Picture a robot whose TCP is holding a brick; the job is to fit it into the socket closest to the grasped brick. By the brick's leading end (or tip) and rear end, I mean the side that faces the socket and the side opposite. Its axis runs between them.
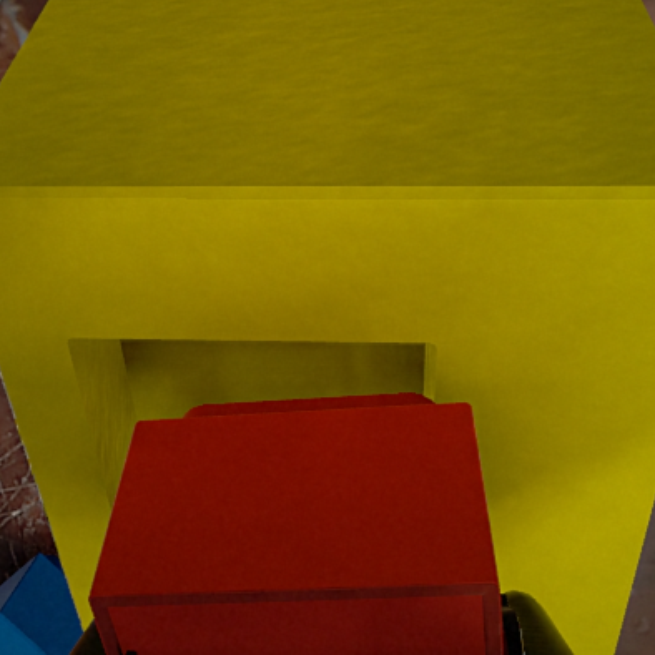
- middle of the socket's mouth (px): [266, 503]
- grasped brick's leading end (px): [329, 542]
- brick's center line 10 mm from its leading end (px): [327, 627]
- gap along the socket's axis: 4.4 mm
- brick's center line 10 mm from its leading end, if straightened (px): [326, 634]
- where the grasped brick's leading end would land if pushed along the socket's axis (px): [330, 506]
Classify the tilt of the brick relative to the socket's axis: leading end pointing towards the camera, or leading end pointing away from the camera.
away
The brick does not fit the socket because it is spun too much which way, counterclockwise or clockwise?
counterclockwise
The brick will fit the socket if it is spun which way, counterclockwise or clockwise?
clockwise
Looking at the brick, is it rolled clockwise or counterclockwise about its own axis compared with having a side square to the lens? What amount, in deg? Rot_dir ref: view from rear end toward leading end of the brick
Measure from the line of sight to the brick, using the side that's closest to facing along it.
counterclockwise, 7°
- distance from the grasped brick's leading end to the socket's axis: 7.3 mm
